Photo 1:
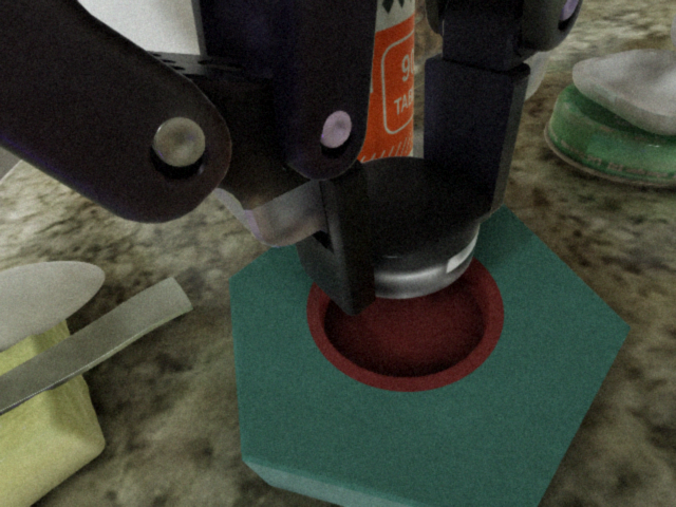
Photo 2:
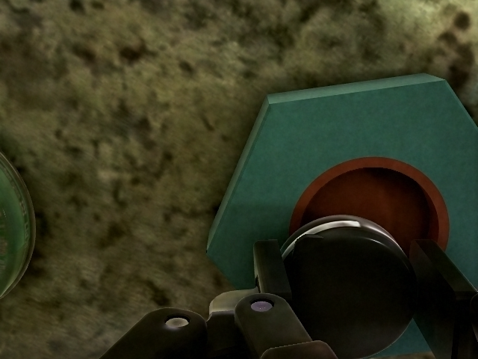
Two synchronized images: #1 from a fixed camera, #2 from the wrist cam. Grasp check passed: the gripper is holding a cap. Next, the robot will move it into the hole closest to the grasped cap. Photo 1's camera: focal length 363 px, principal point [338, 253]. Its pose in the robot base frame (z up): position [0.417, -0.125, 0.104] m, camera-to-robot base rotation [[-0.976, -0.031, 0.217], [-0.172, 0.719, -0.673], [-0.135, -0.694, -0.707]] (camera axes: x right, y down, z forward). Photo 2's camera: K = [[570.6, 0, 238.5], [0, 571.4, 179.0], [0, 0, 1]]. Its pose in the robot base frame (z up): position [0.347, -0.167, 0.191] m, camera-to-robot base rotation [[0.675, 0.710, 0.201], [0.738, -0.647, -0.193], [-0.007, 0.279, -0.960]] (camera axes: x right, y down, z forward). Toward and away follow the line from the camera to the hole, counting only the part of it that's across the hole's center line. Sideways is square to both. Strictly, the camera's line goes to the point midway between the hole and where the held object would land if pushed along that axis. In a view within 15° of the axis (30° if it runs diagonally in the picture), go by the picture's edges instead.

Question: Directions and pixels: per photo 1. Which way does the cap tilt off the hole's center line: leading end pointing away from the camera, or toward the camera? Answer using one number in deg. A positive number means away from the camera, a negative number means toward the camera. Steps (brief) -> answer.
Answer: If it were straight, the cap would be seen about 46° from end-on
It's seen about 45° from end-on
Its rear end leans 46 - 45 = 1° toward the camera, so its leading end points away from the camera
So: 1
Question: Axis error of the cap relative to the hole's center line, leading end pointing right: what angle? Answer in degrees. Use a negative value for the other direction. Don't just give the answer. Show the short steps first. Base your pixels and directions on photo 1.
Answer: Leading end at [396, 240]
10 mm back along its center line: [396, 211]
If it were straight, that would be at [395, 211]
The difference has a component of 0.6 px right
At about 4.02 px/mm, that's 0.6 / 4.02 = 0.1 mm
Its rear end leans asin(0.1 / 10) = 1° that way, so its leading end points left
So: -1
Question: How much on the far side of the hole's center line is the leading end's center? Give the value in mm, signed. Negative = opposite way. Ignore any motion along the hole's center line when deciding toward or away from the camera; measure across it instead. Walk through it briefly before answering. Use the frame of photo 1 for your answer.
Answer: Photo 1: leading end at [396, 240], hole at [400, 298]
Photo 2: leading end at [338, 277], hole at [368, 234]
Let g be the gap along the axis, d the offset away from photo 1's camera, and s the offset to the right in photo 1
s ≈ -0.7 mm
In photo 1 it looks 15.7 mm out along the axis: 0.6 g + 0.8 d = 15.7
In photo 2 it looks -14.0 mm across the axis (right is positive): -0.96 d - 0.28 s = -14.0
Solving: g = 6.4 mm, d = 14.8 mm
So: 14.8
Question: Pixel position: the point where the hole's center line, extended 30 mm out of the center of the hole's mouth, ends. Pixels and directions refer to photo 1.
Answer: [398, 205]
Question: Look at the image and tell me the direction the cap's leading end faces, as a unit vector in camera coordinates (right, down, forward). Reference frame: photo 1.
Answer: [0.12, 0.69, 0.72]
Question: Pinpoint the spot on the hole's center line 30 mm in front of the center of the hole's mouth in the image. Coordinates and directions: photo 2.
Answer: [393, 278]
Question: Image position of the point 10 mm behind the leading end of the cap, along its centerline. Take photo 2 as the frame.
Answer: [344, 292]
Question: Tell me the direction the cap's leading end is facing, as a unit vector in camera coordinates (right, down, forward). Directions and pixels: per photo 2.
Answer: [0.01, -0.26, 0.97]
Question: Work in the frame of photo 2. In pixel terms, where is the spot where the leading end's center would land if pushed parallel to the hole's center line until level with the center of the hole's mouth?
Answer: [335, 268]
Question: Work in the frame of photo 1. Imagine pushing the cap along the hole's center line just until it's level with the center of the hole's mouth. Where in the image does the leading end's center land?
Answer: [396, 256]
